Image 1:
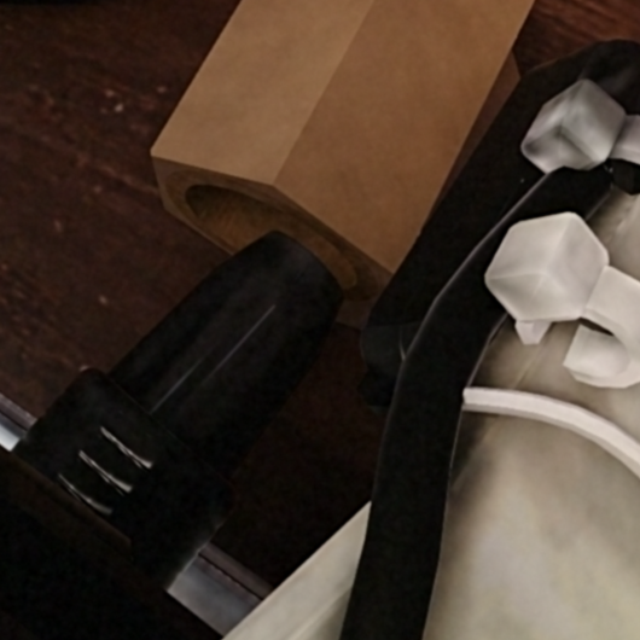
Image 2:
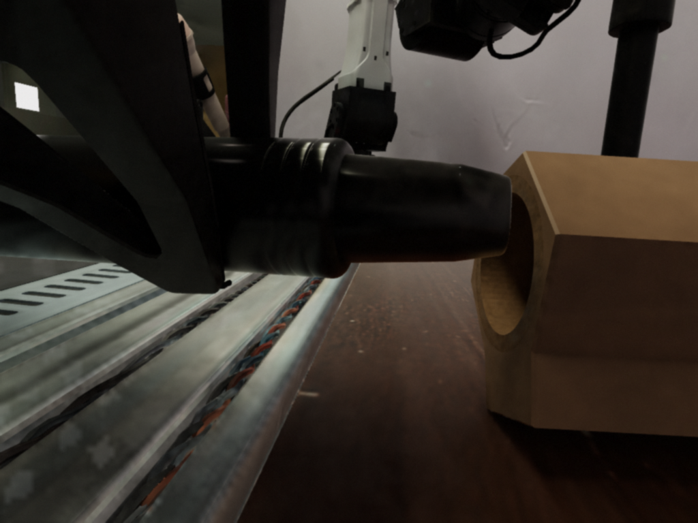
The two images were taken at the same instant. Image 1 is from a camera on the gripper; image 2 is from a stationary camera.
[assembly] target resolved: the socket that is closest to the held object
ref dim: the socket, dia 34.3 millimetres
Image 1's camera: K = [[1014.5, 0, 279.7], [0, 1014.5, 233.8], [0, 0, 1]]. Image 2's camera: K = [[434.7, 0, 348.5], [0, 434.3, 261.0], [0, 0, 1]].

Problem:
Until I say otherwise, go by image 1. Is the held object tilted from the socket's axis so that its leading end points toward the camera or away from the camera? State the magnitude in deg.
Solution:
toward, 5°
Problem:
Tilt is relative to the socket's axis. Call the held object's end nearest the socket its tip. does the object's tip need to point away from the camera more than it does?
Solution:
yes
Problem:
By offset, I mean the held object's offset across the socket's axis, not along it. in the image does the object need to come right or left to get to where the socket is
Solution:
left
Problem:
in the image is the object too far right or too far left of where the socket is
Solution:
too far right
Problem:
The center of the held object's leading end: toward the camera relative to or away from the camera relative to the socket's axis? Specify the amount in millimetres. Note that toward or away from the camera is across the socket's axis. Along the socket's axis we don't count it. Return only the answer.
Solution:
toward, 14.4 mm
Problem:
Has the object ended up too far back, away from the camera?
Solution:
No
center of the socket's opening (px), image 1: (269, 239)
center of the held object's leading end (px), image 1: (310, 262)
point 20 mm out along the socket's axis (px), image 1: (216, 337)
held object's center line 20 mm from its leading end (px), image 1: (230, 356)
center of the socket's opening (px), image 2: (502, 263)
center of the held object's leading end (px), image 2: (507, 216)
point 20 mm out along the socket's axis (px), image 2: (420, 258)
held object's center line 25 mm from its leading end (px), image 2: (390, 211)
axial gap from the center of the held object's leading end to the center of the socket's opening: 4.5 mm
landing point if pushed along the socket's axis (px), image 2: (528, 217)
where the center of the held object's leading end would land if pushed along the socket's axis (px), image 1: (322, 238)
